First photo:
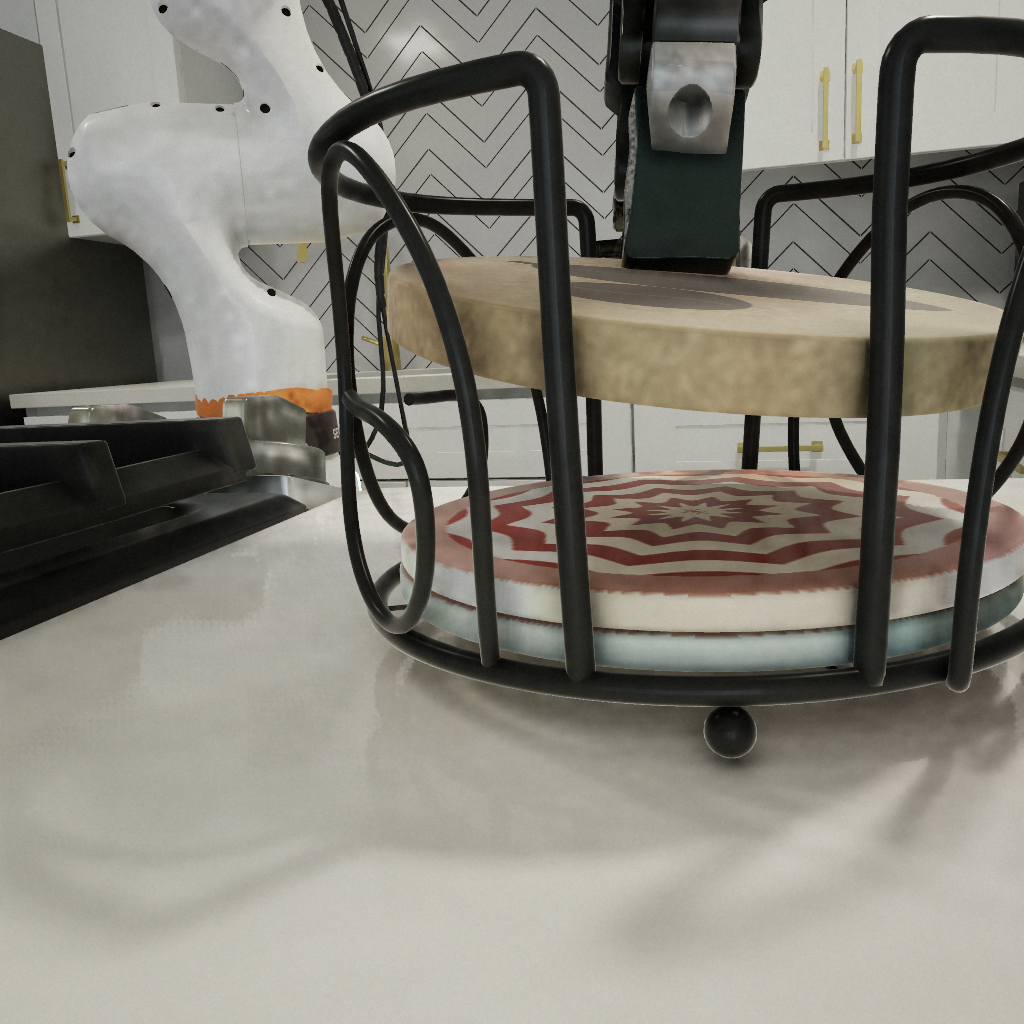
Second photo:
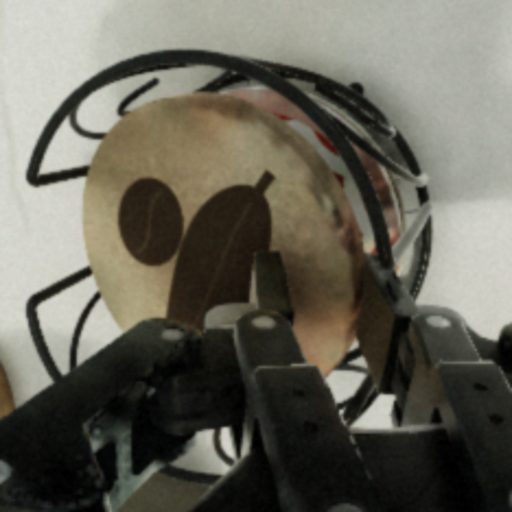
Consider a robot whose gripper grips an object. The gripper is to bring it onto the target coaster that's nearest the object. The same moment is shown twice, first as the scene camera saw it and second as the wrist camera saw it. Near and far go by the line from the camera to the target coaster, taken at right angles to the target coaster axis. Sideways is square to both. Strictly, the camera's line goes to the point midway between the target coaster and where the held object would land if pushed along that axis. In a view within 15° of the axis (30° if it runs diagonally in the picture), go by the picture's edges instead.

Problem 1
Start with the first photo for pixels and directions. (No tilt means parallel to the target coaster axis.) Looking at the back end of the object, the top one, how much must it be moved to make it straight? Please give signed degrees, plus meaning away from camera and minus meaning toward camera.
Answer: +8.5°

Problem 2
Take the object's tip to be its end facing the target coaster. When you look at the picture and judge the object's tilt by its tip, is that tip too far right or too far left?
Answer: The tip is too far left.

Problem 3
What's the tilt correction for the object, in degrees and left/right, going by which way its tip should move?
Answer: 8.1° right

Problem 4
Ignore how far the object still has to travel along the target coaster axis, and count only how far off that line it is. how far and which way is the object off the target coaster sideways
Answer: 1.1 mm left

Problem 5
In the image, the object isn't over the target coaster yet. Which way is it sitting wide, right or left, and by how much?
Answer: Left, 1.1 mm
